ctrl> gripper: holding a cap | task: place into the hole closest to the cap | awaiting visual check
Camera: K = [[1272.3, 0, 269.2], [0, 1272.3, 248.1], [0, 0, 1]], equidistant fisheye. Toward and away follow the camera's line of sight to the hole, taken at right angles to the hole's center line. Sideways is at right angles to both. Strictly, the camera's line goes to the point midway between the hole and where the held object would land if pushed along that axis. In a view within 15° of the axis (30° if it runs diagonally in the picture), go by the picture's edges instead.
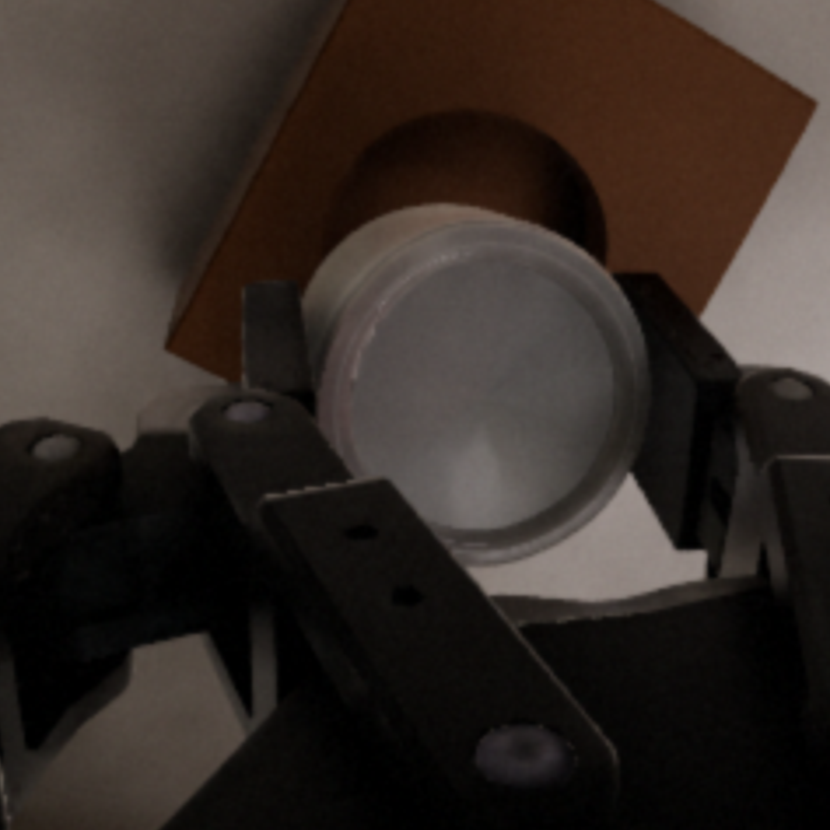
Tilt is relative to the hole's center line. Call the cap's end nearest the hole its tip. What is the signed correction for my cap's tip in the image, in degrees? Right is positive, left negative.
4°
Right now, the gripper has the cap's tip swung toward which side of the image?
Left
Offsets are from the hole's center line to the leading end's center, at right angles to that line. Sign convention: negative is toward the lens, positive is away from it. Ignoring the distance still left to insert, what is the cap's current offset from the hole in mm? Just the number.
5.4
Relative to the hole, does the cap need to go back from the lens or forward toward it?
Forward toward the lens, 5.4 mm.
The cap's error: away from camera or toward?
Away from the camera.
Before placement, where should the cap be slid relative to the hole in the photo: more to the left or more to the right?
It should be slid more to the right.
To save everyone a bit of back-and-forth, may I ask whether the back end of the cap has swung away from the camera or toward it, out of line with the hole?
Toward
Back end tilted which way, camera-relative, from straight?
Toward the camera.
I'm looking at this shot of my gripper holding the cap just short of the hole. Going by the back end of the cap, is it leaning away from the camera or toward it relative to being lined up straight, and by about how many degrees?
Toward the camera, 6°
